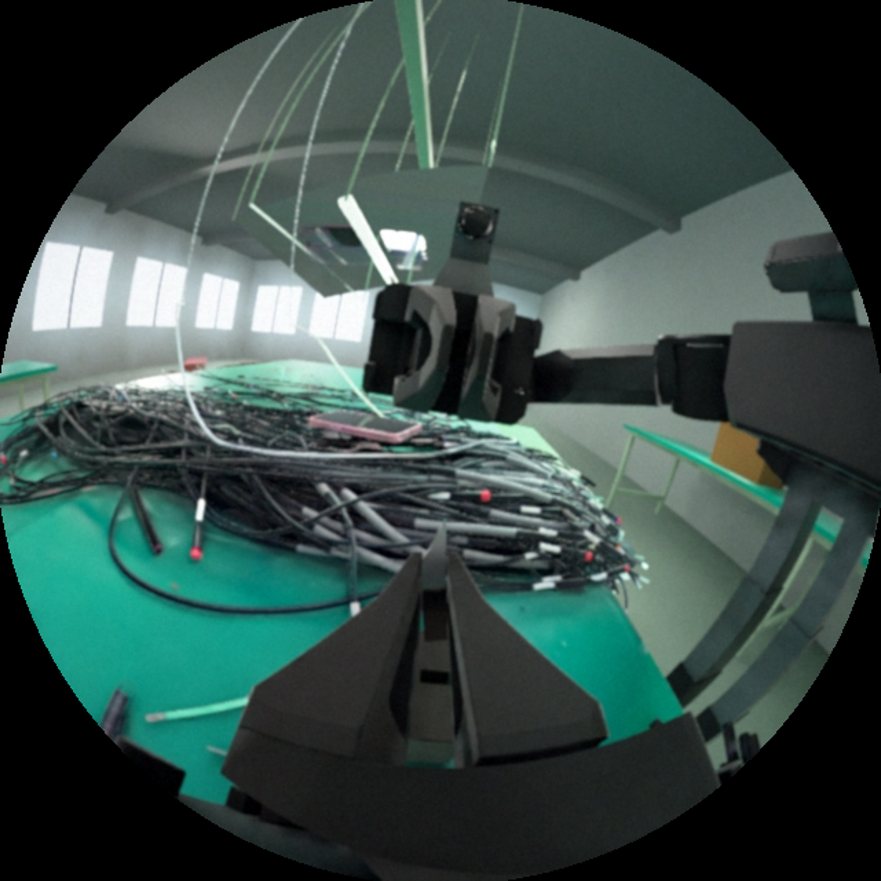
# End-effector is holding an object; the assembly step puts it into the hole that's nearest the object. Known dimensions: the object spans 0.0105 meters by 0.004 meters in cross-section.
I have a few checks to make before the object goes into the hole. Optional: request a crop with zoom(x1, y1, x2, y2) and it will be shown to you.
zoom(350, 590, 490, 730)
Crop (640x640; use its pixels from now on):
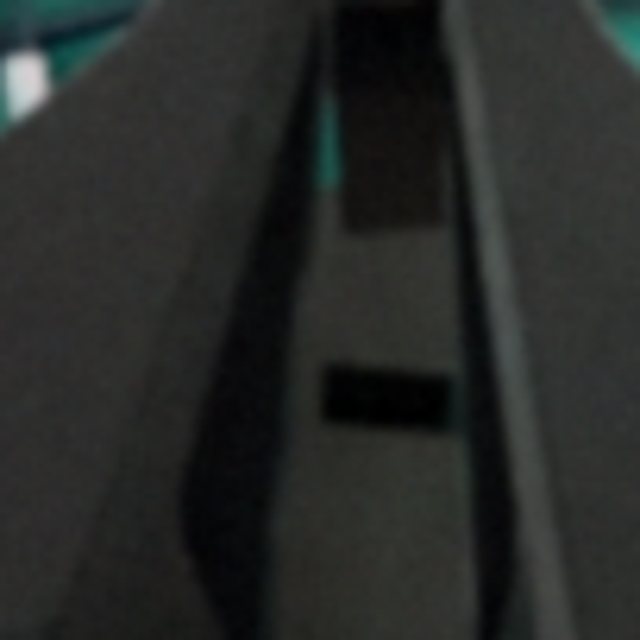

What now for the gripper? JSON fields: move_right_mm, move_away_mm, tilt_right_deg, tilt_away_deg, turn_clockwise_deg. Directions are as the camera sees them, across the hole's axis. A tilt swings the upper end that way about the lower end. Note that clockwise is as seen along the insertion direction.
{"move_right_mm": 5.4, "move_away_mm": -5.5, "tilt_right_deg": 10, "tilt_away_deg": 6, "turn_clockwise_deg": 7}
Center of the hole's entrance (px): [392, 399]
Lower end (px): [395, 221]
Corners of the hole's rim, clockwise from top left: [323, 360], [462, 374], [463, 436], [319, 423]
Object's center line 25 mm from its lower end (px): [391, 55]
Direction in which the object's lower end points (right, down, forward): [0.00, 0.95, 0.32]
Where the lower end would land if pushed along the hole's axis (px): [356, 344]
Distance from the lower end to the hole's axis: 7.7 mm
